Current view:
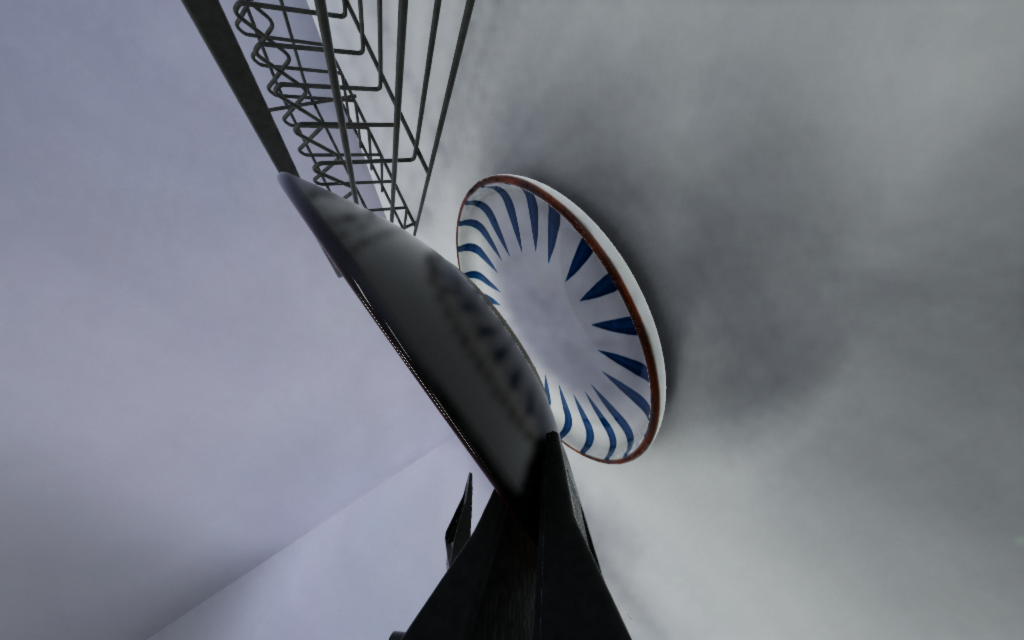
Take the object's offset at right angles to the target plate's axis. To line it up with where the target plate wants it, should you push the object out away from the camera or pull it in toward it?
Push out
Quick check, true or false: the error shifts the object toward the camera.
True
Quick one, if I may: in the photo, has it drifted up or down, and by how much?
Up, 7 mm
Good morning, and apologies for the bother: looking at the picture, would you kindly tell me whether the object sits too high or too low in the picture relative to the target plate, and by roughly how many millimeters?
Too high, by 7 mm
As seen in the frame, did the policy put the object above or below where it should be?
Above
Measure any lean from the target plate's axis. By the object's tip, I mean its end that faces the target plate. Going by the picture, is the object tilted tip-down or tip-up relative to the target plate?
tip-up
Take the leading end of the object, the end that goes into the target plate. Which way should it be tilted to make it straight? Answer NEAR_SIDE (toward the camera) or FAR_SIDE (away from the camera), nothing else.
FAR_SIDE
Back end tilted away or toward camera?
away
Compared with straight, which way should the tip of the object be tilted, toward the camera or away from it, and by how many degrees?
Away from the camera, 4.4°
